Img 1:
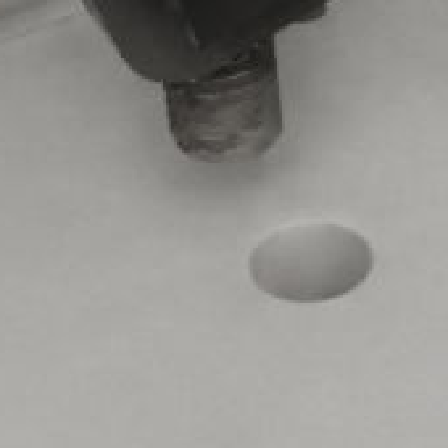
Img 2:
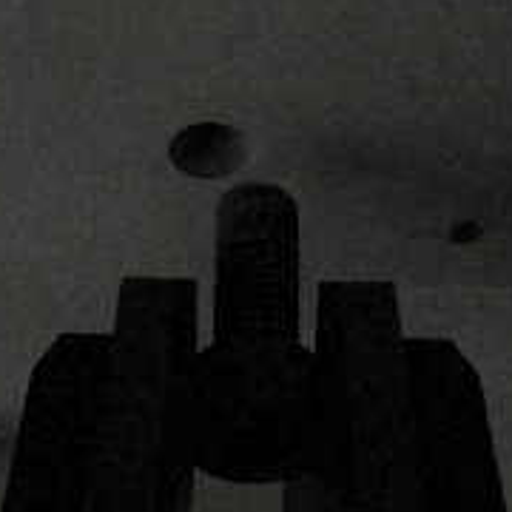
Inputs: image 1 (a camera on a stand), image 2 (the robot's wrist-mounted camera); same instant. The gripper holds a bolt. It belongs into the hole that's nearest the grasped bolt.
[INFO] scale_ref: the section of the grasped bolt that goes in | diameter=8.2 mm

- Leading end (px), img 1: [226, 128]
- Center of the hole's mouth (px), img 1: [310, 259]
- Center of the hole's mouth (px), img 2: [211, 152]
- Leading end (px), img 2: [257, 206]
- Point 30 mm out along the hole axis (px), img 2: [203, 387]
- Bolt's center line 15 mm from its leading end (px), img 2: [256, 327]
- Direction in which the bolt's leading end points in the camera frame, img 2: [-0.02, -0.71, 0.71]
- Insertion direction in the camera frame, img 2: [-0.02, -0.71, 0.71]
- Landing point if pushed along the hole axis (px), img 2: [258, 131]
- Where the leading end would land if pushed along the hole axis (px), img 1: [240, 237]

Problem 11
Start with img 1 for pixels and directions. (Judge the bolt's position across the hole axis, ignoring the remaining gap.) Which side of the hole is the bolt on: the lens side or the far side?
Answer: the far side

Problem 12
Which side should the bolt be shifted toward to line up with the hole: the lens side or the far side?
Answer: the lens side

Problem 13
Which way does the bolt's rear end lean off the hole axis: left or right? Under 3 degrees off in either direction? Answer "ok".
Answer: ok
